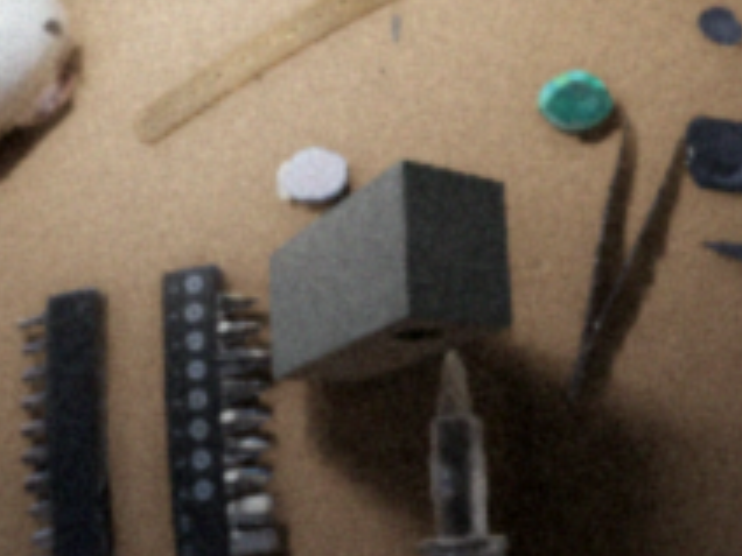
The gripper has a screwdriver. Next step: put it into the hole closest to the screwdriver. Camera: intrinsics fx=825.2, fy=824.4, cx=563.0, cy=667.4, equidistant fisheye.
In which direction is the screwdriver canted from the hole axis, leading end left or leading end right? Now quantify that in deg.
Right, 0.7°

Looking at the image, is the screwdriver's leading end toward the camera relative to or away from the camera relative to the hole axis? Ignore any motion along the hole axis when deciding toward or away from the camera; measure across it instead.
Toward

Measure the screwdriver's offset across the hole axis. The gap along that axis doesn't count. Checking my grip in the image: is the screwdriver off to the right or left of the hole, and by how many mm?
Right, 7 mm

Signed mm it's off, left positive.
-7 mm

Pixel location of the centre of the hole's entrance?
[419, 335]

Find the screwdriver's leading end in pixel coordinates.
[452, 350]

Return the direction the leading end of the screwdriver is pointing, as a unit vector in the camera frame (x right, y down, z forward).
[-0.05, -0.98, -0.20]

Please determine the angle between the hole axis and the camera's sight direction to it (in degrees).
76.9°

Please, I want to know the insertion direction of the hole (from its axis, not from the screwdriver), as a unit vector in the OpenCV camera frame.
[-0.07, -0.98, -0.19]

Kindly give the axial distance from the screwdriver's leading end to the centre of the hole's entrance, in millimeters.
8 mm

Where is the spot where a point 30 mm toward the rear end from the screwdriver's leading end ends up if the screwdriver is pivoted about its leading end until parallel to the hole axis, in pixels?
[461, 497]

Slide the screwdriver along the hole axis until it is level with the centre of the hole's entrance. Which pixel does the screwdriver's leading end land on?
[450, 315]
